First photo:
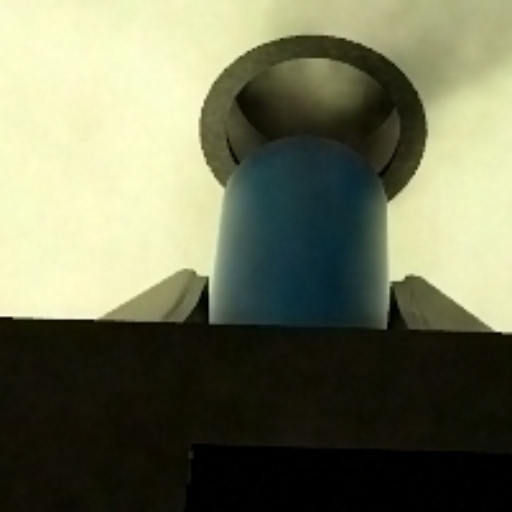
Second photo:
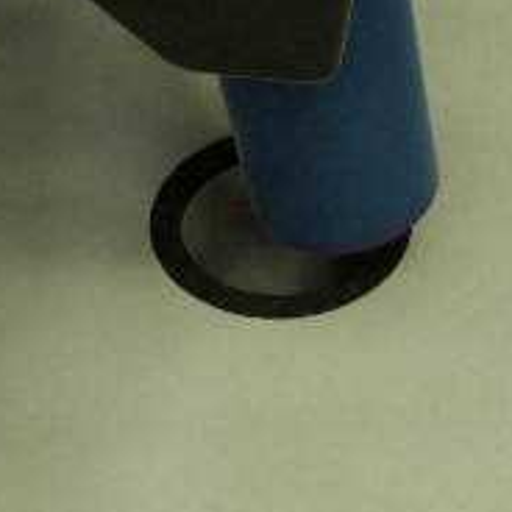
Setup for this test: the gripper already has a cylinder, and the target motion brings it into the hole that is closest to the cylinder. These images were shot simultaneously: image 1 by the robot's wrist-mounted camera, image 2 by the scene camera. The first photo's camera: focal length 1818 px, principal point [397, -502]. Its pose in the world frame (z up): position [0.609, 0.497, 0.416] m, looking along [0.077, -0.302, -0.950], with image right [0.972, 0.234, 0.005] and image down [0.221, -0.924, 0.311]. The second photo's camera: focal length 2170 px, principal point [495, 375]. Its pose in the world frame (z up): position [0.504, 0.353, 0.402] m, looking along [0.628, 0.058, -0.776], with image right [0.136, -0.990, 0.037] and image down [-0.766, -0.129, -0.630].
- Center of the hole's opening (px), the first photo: [313, 132]
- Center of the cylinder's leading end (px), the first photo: [304, 208]
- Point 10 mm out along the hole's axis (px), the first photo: [308, 201]
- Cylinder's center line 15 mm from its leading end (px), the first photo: [299, 303]
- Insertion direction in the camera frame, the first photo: [0.00, -0.31, 0.95]
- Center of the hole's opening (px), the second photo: [281, 219]
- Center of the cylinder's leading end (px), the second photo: [345, 187]
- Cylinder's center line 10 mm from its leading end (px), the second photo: [326, 101]
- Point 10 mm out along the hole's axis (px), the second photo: [276, 135]
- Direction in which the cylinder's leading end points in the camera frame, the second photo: [0.10, 0.63, 0.77]
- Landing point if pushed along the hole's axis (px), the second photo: [346, 222]
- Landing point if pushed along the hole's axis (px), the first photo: [306, 178]
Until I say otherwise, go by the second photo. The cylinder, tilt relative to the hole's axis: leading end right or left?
Right
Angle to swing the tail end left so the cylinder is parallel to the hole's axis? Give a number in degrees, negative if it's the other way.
-8
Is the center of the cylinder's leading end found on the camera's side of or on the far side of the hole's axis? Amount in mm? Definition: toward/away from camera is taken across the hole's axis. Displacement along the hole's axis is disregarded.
Camera's side, 0.6 mm
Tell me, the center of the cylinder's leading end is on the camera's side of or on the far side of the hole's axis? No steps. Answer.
Camera's side
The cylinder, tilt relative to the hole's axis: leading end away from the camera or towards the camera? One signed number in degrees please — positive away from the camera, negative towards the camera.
-1
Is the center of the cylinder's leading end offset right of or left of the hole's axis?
Right
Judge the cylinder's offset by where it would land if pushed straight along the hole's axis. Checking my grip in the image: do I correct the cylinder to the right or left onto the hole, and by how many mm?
Left, 5.5 mm
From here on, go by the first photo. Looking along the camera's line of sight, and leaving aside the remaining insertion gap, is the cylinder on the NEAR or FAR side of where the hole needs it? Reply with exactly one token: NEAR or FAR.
FAR
